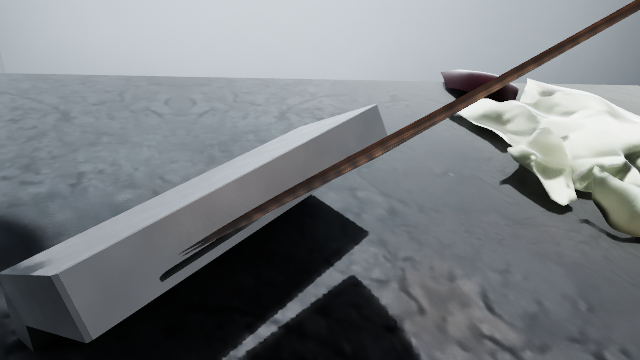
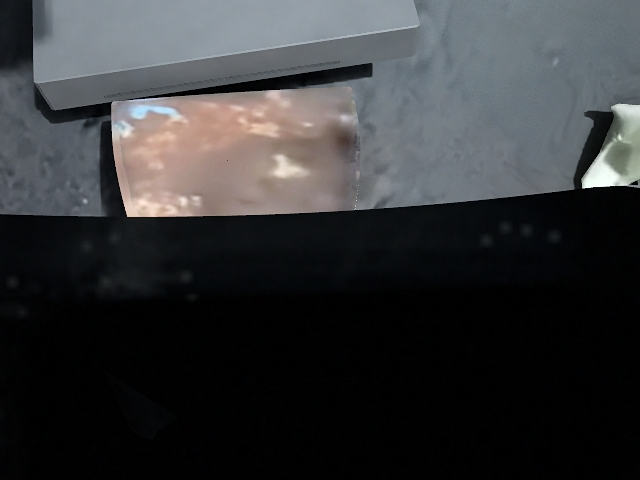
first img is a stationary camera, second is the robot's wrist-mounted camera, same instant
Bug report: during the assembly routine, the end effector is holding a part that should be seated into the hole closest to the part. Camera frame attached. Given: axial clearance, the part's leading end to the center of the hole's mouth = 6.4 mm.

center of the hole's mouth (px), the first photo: (275, 205)
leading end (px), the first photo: (297, 196)
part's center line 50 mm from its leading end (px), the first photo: (437, 117)
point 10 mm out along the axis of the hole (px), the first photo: (300, 201)
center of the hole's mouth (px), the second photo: (223, 79)
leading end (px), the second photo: (233, 93)
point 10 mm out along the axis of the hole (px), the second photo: (226, 105)
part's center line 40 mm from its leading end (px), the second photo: (238, 186)
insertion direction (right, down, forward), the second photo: [-0.16, -0.91, 0.39]
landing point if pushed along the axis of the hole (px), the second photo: (231, 76)
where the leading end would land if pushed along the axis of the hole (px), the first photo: (281, 199)
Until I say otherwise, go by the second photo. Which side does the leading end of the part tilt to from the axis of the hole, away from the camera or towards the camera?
away
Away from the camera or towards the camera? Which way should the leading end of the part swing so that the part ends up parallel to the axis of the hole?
towards
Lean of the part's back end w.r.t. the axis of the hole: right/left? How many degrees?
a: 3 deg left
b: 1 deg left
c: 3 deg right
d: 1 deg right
a
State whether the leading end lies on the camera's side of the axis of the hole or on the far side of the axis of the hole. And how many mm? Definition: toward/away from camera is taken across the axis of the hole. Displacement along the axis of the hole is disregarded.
camera's side, 0.7 mm
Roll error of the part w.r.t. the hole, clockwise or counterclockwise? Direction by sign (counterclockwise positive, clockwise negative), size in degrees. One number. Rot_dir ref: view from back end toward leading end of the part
-5
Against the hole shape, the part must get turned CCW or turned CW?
CCW
